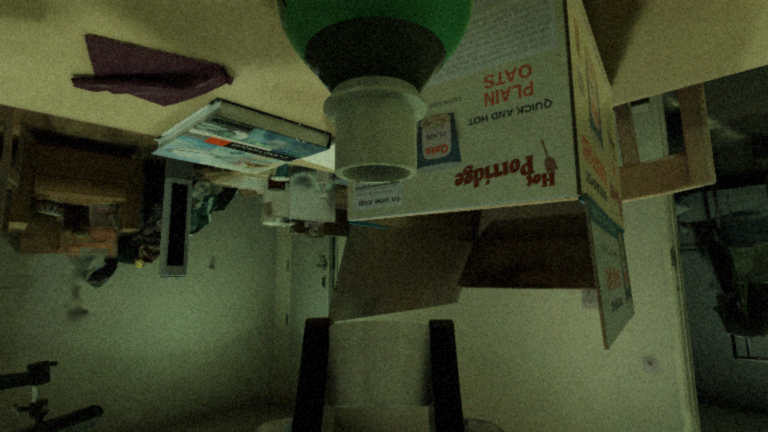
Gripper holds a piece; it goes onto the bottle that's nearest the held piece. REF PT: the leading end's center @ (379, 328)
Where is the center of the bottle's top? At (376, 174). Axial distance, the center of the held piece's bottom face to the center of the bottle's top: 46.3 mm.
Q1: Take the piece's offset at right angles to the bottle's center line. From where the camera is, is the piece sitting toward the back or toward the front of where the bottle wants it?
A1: back
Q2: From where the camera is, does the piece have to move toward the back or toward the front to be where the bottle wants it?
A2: front
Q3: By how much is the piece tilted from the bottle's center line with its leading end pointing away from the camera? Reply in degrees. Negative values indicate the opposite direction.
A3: 16
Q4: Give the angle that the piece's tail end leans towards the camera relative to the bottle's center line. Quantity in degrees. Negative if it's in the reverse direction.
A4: 16
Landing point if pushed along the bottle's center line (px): (378, 176)
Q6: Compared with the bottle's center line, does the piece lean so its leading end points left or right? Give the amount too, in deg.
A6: Right, 1°
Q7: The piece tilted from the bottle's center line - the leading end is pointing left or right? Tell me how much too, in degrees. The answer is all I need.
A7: Right, 1°
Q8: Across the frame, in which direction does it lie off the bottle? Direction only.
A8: right
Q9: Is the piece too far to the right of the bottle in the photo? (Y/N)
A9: Y
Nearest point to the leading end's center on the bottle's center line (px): (377, 330)
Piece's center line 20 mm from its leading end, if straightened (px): (380, 399)
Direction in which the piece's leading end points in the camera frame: [0.00, -0.92, 0.40]
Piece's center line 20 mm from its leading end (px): (379, 402)
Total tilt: 16°
